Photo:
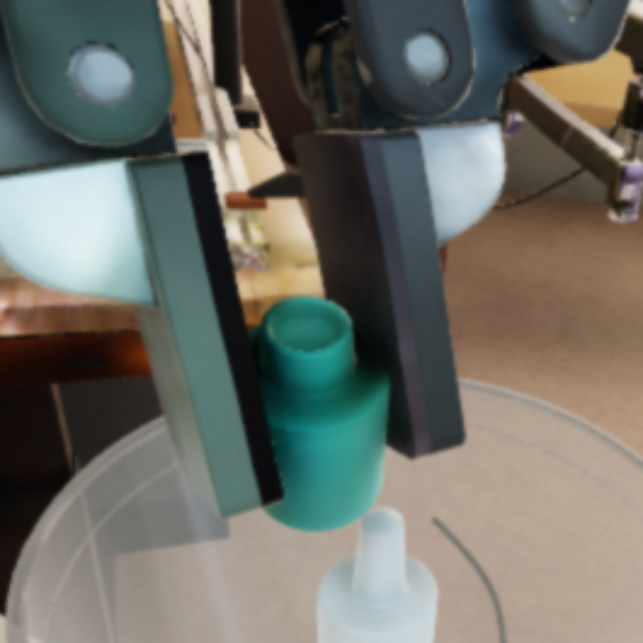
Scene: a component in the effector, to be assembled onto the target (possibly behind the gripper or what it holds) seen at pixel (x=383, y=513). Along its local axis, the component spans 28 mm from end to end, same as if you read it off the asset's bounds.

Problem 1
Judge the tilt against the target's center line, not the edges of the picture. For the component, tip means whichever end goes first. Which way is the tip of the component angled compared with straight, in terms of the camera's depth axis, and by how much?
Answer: Away from the camera, 13°
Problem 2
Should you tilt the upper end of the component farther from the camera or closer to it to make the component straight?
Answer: farther
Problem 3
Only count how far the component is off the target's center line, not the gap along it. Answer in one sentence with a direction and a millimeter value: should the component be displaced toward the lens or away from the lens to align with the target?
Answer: It should be displaced 2.2 mm away from the lens.
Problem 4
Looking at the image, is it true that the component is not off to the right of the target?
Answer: Yes
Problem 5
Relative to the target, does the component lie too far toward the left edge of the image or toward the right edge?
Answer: It lies too far toward the left edge.
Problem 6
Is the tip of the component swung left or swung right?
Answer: It's swung right.
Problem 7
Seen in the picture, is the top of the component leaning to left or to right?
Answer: left
